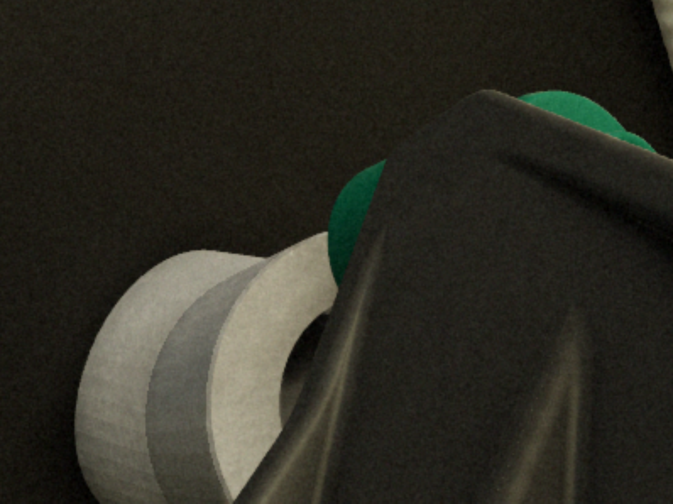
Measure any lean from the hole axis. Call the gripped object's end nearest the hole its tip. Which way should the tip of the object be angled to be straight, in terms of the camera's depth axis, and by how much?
Away from the camera, 13°
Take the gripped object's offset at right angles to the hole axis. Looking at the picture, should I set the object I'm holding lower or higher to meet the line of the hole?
lower
